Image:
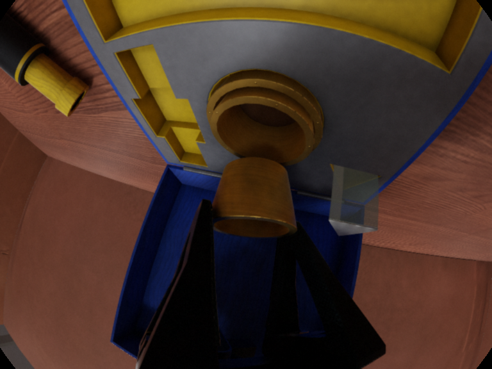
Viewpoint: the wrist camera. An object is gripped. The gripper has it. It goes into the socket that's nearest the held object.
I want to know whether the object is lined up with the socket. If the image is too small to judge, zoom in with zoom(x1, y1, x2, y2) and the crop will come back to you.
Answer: zoom(160, 40, 360, 240)
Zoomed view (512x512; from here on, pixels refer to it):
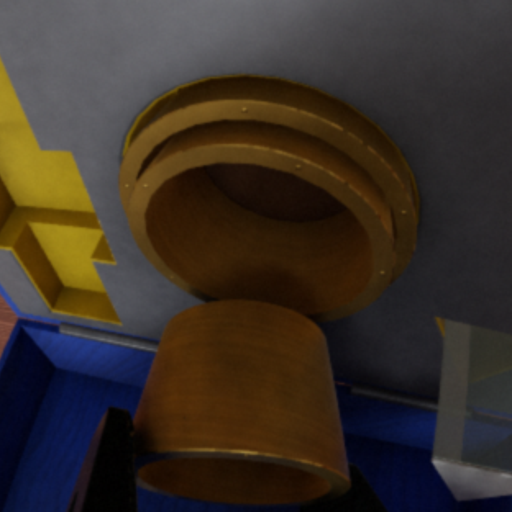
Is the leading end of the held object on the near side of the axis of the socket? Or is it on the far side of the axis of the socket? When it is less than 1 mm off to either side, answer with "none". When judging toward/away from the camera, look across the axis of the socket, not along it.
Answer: Far side
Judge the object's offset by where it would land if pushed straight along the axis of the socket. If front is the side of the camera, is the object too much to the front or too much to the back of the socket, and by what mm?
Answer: Too much to the back, 19.8 mm.
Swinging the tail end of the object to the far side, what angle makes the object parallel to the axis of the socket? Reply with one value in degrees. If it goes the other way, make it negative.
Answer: 3
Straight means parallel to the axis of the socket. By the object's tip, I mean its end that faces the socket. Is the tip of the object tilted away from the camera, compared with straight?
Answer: Yes
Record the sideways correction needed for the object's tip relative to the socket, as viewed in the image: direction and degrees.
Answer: Right, 10°
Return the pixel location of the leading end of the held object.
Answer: x=244, y=343
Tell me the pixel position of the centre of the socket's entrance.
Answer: x=256, y=250
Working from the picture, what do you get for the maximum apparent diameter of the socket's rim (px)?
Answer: 234 px
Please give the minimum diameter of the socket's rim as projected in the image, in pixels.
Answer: 141 px
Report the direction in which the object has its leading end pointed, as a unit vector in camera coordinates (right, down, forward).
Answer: [0.09, -0.90, 0.43]
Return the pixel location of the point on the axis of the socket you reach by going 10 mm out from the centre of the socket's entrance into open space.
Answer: x=243, y=294
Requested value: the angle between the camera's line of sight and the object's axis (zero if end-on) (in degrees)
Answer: 61 degrees
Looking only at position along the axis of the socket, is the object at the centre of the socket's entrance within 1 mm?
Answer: No
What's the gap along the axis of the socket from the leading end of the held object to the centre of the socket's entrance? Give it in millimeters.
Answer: 9.2 mm
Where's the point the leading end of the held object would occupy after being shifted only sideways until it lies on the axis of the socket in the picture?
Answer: x=244, y=291
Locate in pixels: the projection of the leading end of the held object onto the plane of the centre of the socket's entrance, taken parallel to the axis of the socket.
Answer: x=254, y=307
